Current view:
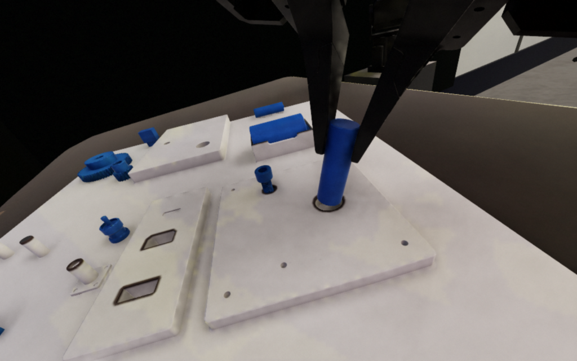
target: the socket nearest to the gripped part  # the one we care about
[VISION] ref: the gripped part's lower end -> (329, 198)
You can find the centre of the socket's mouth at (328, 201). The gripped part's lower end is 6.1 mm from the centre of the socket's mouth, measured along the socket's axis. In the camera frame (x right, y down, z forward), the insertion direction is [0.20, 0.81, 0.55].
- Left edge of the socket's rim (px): (315, 202)
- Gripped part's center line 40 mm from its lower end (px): (341, 139)
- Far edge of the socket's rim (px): (327, 192)
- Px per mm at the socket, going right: 1.5
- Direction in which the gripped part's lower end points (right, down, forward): [-0.06, 0.82, 0.57]
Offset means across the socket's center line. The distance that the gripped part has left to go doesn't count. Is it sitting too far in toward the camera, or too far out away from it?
Too far in toward the camera
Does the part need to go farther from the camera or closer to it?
Farther from the camera, by 5 mm.
